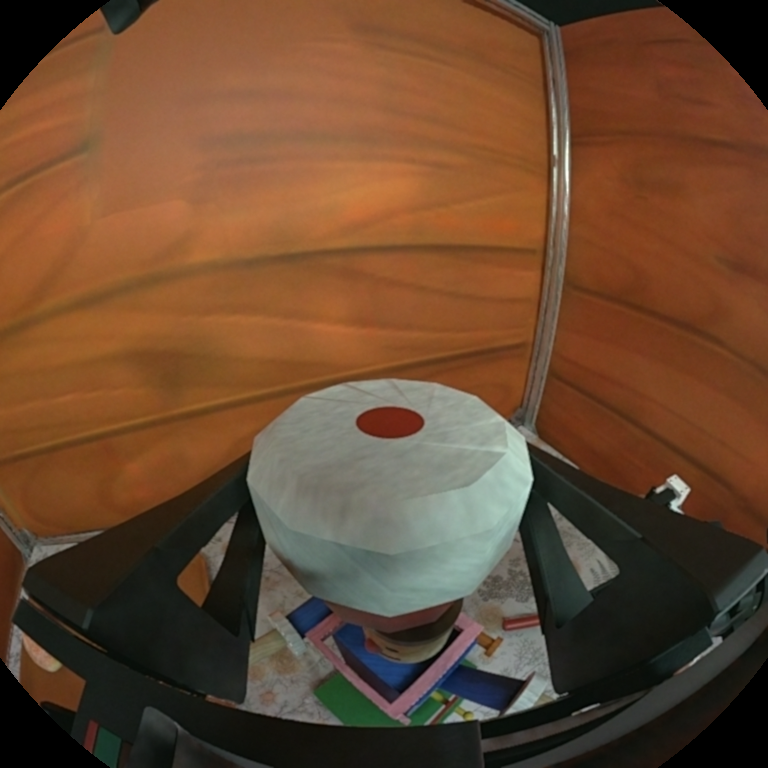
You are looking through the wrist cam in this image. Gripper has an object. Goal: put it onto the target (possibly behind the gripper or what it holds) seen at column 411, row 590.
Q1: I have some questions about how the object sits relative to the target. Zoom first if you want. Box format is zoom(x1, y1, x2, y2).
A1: zoom(240, 370, 540, 670)
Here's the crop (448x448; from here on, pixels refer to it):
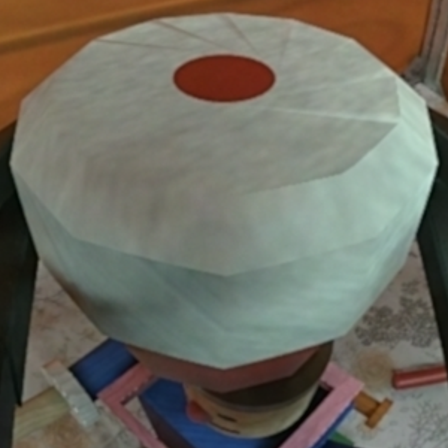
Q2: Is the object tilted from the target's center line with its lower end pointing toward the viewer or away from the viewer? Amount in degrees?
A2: Toward, 6°
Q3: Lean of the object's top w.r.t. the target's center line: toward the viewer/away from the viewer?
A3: Away
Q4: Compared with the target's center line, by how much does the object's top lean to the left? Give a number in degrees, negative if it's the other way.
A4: 0
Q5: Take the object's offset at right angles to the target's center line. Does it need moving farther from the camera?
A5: Yes.
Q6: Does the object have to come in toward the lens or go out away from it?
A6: out
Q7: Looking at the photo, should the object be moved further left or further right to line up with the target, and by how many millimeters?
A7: Further right, 9.6 mm
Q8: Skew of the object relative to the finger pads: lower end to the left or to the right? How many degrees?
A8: Left, 1°
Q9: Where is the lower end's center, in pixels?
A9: (222, 289)
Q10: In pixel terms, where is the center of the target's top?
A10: (256, 328)
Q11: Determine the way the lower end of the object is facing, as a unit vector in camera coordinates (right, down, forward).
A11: [0.00, 0.93, 0.37]
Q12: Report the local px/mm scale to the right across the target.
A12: 3.5
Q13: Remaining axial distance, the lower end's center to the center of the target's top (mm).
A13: 24.4 mm
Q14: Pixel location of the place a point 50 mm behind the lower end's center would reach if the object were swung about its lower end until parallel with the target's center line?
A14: (223, 143)
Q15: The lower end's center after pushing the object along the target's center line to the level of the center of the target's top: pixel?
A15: (222, 330)
